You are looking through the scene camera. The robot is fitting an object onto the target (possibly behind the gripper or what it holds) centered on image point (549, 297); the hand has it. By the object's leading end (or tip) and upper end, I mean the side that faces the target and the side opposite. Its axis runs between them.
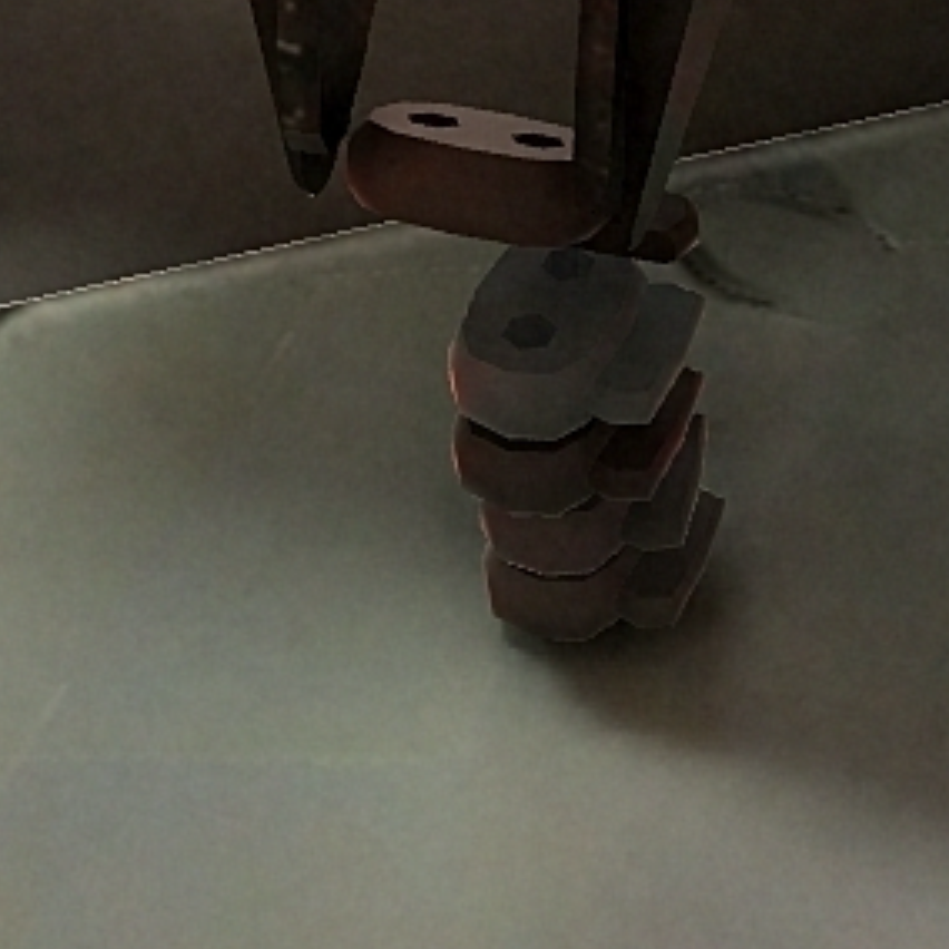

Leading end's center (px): [476, 215]
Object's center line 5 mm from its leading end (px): [482, 156]
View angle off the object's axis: 73 degrees
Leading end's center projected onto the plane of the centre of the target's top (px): [480, 272]
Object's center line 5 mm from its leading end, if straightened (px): [473, 167]
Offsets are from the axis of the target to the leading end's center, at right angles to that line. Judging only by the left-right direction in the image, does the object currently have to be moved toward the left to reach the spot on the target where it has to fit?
No
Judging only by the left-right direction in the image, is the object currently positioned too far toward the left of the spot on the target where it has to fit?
Yes
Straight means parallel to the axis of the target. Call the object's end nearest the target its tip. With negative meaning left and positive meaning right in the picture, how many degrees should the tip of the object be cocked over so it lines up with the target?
9°
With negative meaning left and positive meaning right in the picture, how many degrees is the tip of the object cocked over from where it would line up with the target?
-9°
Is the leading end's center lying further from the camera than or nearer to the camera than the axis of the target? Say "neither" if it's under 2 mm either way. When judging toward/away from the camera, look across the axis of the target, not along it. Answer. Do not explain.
Further
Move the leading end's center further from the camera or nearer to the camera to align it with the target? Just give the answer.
Nearer
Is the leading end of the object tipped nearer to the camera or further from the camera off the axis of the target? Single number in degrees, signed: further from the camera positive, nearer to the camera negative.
-22
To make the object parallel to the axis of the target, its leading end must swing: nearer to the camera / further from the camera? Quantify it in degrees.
22 degrees further
